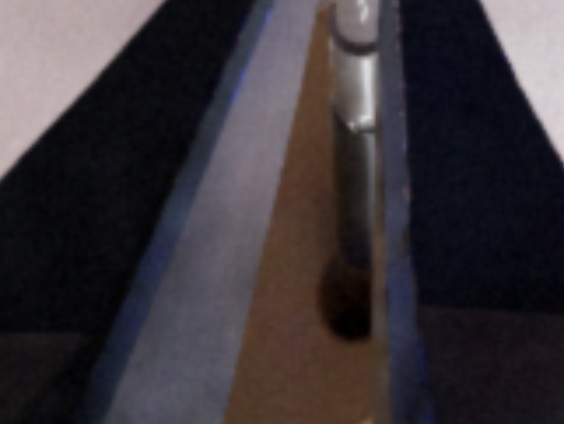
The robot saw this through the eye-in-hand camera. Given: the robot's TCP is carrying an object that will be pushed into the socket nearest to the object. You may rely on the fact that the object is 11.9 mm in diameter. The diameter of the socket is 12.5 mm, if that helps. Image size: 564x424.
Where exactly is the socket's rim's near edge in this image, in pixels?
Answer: (356, 339)
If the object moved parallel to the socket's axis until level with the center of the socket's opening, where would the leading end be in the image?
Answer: (370, 236)
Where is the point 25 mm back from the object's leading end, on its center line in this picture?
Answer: (367, 151)
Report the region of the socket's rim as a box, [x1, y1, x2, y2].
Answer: [319, 250, 391, 339]
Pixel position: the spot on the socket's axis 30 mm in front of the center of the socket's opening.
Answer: (352, 191)
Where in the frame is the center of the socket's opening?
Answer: (355, 293)
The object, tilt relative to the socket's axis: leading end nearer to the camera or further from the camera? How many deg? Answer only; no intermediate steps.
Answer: 0 degrees
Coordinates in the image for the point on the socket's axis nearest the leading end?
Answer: (355, 291)
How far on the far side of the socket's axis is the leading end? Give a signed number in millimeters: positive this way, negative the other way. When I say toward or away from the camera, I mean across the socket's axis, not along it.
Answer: 8.2
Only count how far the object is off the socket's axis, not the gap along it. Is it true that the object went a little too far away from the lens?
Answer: Yes
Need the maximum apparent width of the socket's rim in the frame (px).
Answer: 89
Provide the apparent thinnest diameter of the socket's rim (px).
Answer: 71
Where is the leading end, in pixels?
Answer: (370, 235)
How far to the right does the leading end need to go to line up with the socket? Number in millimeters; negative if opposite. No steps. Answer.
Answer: -2.8
